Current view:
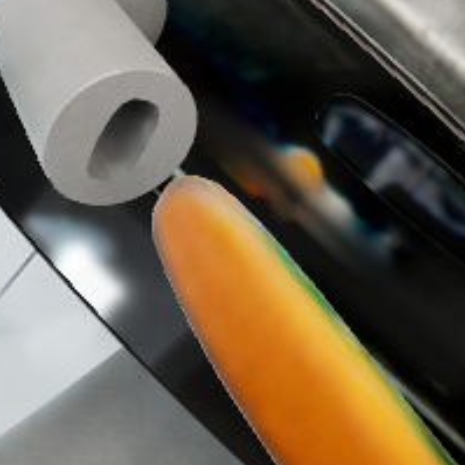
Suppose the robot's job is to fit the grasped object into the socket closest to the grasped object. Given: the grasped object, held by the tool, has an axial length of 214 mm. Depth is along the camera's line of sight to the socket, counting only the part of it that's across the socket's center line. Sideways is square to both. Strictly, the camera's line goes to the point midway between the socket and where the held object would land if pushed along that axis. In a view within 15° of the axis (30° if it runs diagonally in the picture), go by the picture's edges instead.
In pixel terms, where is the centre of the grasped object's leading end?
(174, 196)
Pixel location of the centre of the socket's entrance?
(123, 141)
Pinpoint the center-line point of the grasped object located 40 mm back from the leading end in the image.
(321, 406)
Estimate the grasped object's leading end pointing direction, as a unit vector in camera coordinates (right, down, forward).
[-0.47, -0.49, 0.74]
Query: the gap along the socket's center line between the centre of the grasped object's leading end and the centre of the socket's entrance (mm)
22.2 mm
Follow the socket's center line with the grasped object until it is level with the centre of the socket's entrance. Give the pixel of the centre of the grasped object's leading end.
(119, 115)
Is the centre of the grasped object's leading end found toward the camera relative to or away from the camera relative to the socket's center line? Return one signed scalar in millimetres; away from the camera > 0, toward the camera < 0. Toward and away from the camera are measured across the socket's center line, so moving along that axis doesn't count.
-5.6
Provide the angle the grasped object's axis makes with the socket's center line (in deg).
0.8°
